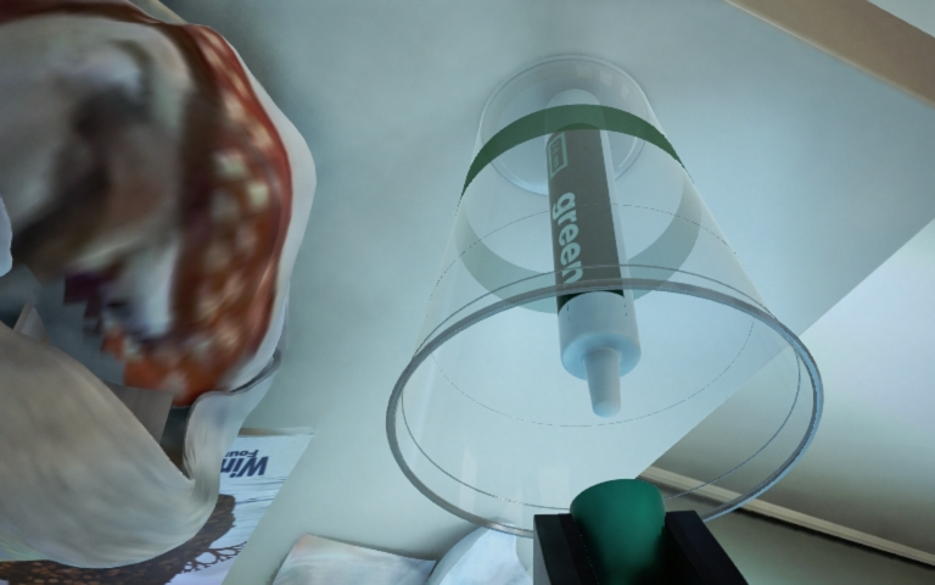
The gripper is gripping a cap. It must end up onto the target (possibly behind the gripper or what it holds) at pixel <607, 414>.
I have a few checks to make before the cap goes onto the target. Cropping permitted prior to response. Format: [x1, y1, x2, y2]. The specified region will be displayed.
[490, 285, 790, 585]
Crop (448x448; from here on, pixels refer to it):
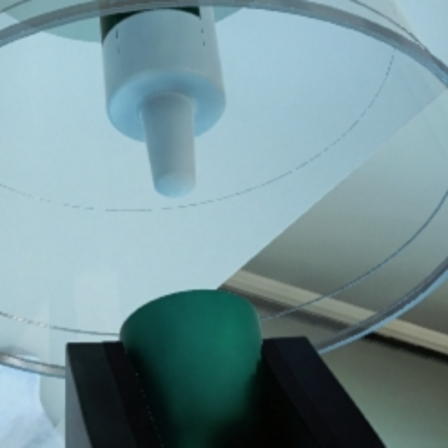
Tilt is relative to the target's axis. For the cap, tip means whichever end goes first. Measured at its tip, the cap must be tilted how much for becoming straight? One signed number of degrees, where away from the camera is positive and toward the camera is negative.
+2°
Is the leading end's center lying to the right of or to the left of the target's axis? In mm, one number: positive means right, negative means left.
-1
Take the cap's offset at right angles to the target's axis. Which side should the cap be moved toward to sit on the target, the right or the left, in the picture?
right
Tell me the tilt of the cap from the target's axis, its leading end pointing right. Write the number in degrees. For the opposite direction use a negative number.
0
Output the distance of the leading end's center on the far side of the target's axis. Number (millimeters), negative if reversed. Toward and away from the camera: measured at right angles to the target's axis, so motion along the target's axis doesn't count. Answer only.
-8
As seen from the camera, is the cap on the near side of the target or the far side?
near
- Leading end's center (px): (187, 323)
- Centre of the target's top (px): (176, 193)
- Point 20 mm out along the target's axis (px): (192, 317)
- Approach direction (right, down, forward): [0.01, -0.71, 0.70]
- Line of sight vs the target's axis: 54°
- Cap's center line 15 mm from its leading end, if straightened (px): (201, 436)
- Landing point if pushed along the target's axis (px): (166, 158)
